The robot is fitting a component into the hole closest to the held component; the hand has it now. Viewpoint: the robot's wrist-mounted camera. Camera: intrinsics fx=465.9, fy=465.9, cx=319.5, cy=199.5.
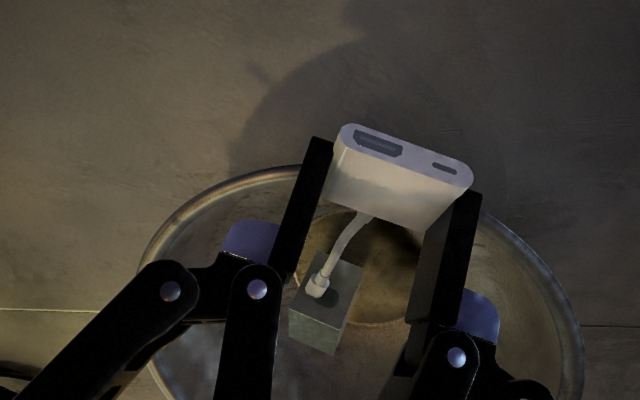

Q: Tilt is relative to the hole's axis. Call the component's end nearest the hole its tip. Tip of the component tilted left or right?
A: Left
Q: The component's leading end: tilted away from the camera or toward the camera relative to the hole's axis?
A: Away
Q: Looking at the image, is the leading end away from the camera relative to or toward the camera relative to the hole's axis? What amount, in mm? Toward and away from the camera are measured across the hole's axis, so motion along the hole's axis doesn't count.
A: Toward, 1.1 mm
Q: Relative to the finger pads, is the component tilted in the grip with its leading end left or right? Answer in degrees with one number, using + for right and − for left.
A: -2
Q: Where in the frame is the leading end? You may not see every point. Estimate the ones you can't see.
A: (310, 295)
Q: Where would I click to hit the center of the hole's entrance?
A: (325, 296)
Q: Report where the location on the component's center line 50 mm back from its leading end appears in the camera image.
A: (339, 253)
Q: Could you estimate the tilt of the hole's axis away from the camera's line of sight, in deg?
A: 23°
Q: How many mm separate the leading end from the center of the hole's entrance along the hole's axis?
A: 1.8 mm
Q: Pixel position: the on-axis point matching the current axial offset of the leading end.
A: (325, 294)
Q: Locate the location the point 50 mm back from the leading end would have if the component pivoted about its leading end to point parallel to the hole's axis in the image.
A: (315, 242)
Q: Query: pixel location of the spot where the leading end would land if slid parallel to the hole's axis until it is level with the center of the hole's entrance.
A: (310, 296)
